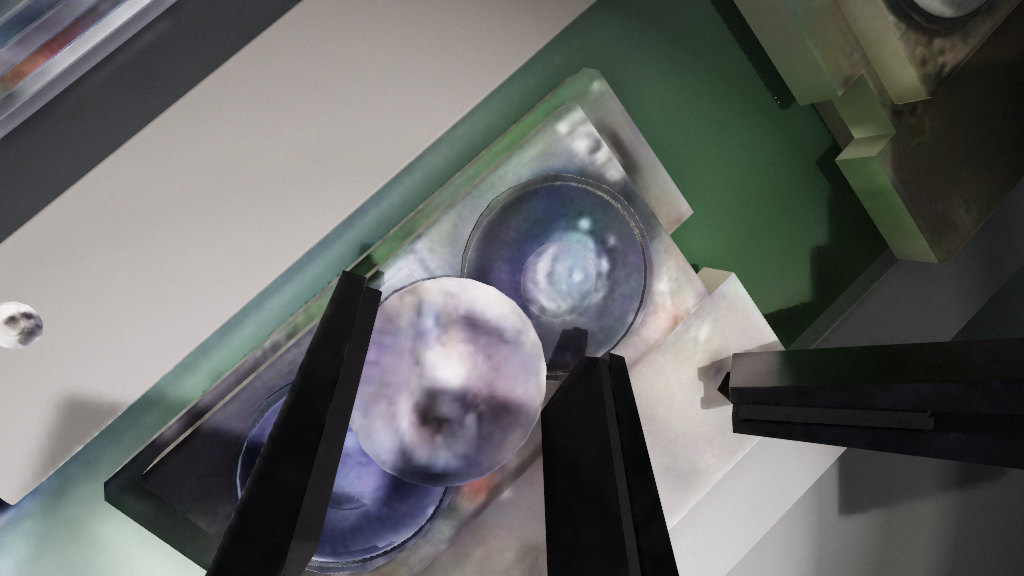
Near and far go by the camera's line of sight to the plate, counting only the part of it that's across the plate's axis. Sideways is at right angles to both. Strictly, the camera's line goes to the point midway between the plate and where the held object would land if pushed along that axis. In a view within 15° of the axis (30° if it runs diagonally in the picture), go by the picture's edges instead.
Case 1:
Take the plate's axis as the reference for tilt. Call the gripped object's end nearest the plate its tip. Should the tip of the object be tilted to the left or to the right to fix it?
The tip should be tilted to the right.
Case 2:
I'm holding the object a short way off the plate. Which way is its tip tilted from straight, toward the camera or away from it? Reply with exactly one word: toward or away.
away
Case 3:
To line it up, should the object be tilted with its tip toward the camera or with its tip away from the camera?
Tilt it 9° with its tip toward the camera.
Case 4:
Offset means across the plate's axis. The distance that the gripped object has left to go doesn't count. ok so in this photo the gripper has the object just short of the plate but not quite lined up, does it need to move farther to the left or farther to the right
farther to the right
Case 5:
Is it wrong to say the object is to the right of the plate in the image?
Yes
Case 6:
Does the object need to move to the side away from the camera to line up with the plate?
Yes
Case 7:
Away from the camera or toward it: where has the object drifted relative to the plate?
Toward it
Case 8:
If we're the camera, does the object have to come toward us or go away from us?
away from us
